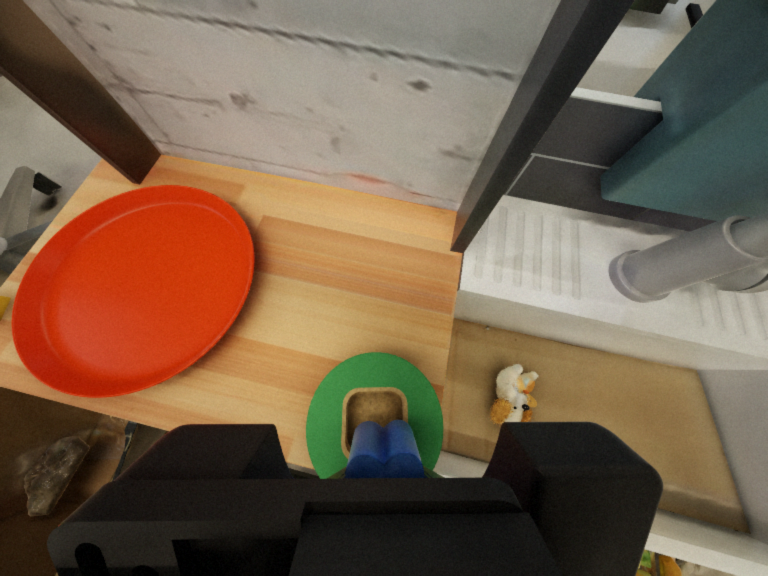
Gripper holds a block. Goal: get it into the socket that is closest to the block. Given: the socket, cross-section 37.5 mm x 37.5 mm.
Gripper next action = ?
Swing the block's back end 10° up in the image, pivoting on its leading end. Shift the block 5.5 mm left and 14.9 mm up in the image. Then guide it straight in.
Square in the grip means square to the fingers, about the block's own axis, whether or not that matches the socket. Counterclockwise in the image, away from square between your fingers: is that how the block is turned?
Yes
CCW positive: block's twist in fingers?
+2°
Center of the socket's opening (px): (375, 423)
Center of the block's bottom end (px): (383, 451)
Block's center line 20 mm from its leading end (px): (384, 471)
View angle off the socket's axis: 11°
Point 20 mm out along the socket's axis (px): (374, 430)
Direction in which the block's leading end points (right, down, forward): [-0.01, 0.16, 0.99]
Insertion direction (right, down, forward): [-0.02, 0.32, 0.95]
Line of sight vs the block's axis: 25°
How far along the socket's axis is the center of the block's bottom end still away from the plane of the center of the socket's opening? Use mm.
Hard to tell when looking along the axis: about 0 to 7 mm. A look from the side would settle it.
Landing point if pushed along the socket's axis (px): (383, 449)
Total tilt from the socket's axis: 10°
